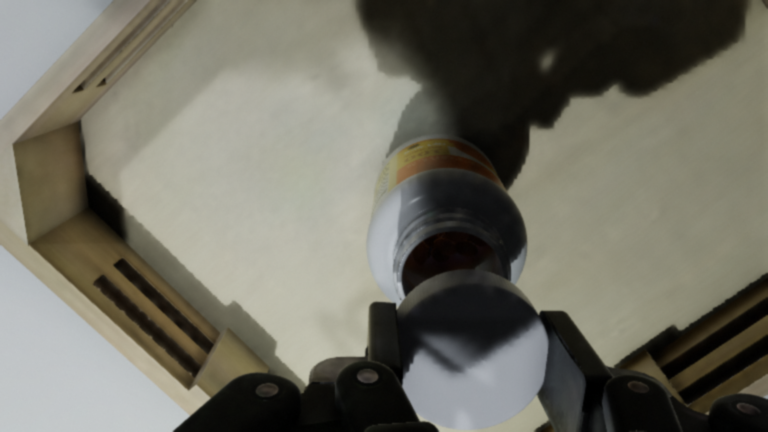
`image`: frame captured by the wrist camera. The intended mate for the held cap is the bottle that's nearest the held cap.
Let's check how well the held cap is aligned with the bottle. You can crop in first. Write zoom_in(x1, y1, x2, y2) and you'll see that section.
zoom_in(330, 120, 610, 400)
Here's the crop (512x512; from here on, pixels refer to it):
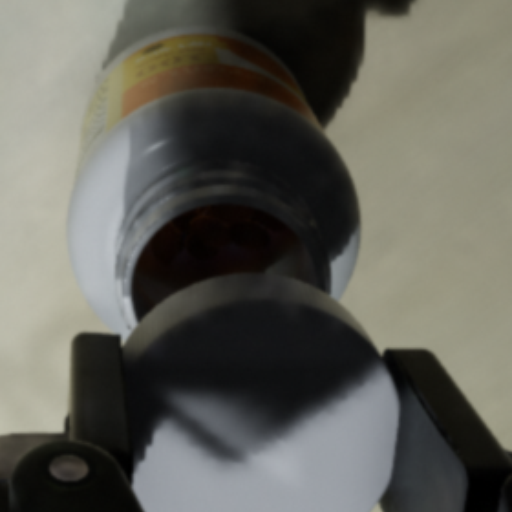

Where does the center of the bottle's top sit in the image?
(223, 291)

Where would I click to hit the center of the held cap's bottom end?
(245, 403)

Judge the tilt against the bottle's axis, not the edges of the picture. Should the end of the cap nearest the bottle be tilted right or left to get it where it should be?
right

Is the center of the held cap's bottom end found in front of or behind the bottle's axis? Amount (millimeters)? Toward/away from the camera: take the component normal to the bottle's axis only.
behind, 4.2 mm

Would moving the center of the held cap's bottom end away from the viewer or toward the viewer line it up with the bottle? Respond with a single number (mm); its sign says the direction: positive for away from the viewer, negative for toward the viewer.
-4.2

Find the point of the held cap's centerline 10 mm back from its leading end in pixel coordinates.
(256, 435)

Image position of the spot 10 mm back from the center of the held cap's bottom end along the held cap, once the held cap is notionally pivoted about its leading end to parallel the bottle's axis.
(252, 439)

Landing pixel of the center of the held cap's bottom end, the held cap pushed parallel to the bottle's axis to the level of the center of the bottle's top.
(228, 313)

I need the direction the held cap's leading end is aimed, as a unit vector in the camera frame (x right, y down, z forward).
[-0.02, -0.25, 0.97]

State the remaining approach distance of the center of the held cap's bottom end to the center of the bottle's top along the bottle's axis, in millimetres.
31.3 mm

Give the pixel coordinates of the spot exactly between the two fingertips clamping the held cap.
(245, 398)

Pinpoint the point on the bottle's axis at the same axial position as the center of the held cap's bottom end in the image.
(240, 378)

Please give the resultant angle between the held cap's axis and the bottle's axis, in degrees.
4.3°
